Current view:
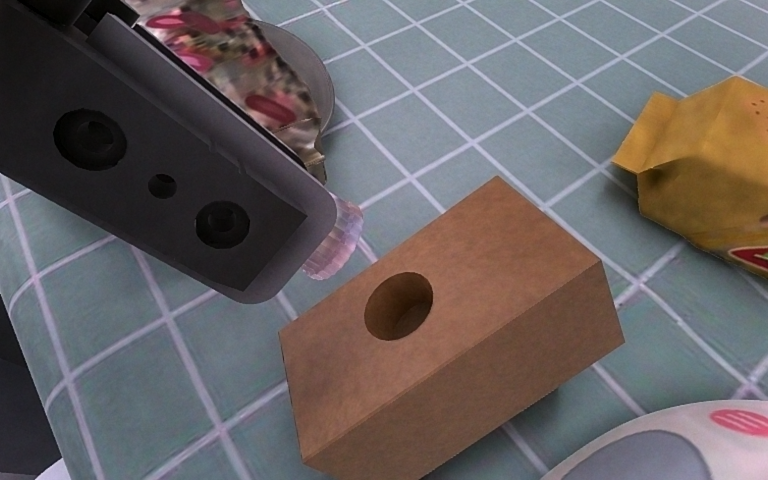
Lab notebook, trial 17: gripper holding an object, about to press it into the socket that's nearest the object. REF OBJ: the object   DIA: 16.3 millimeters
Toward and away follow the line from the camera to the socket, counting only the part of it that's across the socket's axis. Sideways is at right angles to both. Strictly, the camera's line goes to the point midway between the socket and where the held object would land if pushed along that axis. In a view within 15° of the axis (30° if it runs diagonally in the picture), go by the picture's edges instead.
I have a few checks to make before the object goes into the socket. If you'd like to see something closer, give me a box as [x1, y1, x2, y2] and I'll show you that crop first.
[250, 150, 470, 370]
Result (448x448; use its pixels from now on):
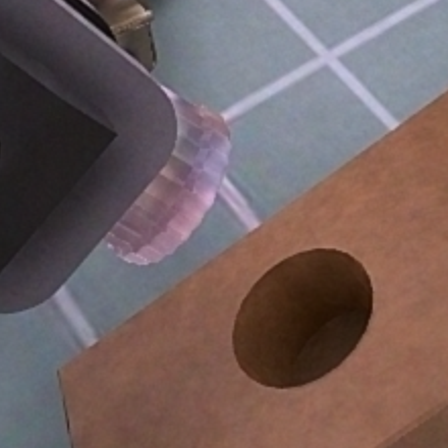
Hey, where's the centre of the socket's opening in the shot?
(300, 315)
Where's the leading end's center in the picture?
(179, 190)
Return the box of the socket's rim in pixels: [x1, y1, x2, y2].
[232, 248, 373, 388]
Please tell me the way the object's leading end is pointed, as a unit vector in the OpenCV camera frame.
[0.74, 0.47, 0.48]
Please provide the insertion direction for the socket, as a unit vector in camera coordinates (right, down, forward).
[0.49, 0.60, 0.63]
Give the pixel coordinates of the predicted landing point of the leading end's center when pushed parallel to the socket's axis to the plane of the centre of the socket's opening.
(310, 329)
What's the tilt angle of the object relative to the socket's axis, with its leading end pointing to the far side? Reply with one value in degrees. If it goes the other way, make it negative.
-11
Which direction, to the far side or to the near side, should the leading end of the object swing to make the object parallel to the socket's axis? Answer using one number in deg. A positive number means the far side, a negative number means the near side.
11
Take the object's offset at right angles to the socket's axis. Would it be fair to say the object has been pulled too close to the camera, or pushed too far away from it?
pulled
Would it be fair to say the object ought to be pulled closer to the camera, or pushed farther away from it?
pushed
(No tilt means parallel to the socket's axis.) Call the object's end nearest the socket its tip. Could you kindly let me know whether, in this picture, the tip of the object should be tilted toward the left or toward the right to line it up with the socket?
The tip should be tilted toward the left.
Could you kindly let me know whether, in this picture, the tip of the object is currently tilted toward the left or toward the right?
The tip is tilted toward the right.
